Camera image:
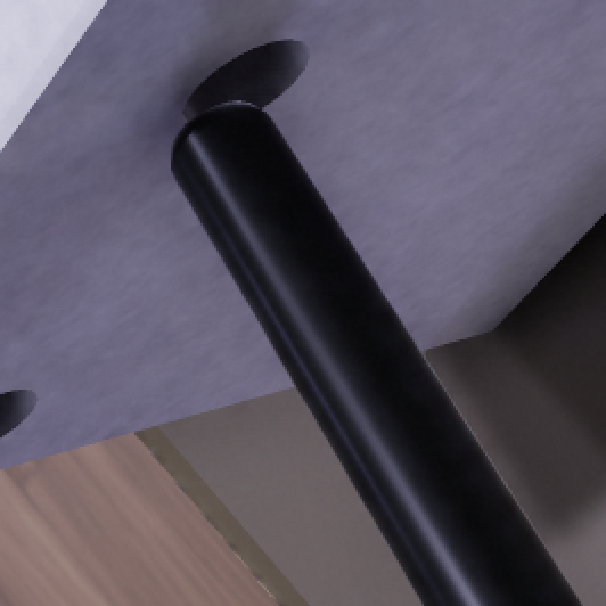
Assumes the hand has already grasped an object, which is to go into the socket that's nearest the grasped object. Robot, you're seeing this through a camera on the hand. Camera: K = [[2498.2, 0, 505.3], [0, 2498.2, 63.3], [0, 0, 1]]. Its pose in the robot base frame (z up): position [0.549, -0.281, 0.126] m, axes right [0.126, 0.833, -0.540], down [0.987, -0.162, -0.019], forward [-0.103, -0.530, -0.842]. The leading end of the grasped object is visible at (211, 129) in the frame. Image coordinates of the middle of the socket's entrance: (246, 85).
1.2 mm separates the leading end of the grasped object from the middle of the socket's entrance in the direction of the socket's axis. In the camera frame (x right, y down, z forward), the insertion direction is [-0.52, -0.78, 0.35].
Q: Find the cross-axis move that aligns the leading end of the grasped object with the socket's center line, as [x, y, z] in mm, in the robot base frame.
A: [-0.7, 1.3, -1.7]

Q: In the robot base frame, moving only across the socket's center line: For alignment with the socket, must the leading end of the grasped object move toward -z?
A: yes

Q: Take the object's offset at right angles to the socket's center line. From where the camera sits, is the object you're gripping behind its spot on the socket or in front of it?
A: In front

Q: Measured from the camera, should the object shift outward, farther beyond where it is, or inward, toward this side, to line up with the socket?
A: Outward

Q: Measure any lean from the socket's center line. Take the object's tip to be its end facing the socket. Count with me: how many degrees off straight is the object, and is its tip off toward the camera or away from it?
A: 8 degrees, away from the camera.

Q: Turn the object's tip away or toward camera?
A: toward

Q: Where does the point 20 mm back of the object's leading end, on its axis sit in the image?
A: (457, 532)

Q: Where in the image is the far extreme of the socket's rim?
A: (260, 109)

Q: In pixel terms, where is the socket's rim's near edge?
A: (231, 59)

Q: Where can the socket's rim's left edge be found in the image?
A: (183, 123)

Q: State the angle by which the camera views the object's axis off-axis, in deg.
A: 60°

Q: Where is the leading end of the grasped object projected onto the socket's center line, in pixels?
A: (260, 107)

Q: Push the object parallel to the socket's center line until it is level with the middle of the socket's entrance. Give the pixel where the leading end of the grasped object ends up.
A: (197, 106)
